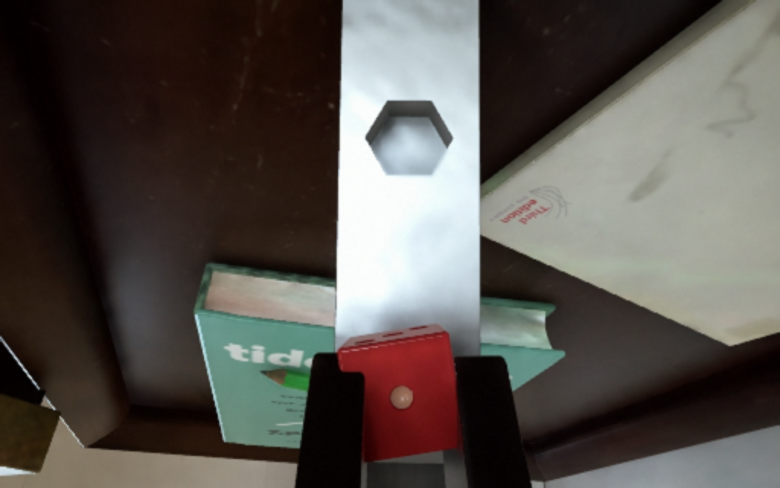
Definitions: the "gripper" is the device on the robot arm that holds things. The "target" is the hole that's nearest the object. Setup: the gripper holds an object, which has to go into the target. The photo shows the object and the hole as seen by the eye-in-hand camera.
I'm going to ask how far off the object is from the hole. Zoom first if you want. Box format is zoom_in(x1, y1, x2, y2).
zoom_in(260, 188, 560, 488)
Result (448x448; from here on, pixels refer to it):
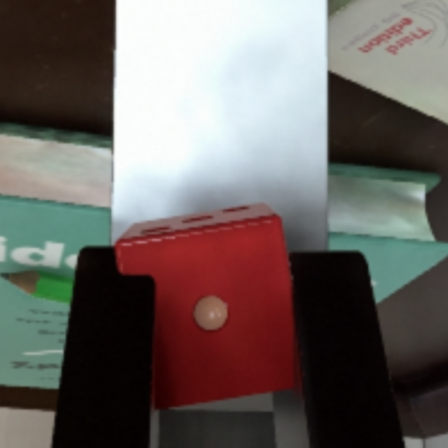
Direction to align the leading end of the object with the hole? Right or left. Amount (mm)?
1 mm right
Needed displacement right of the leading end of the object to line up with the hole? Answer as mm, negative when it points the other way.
1
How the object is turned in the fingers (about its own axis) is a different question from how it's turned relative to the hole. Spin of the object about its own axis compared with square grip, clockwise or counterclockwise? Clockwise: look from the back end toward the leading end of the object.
counterclockwise
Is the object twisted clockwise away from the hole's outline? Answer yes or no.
No
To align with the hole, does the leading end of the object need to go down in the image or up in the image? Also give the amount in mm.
8 mm down
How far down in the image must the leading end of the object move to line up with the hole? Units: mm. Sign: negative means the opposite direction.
8
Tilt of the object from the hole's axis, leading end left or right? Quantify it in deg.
0°
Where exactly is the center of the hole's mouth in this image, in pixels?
(217, 338)
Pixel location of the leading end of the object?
(209, 282)
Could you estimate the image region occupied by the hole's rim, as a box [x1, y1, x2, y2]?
[146, 266, 287, 411]
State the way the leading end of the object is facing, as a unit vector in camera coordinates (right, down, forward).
[0.01, 0.08, 1.00]
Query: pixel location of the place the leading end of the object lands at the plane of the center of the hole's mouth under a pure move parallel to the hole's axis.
(209, 270)
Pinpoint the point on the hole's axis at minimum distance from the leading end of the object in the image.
(218, 357)
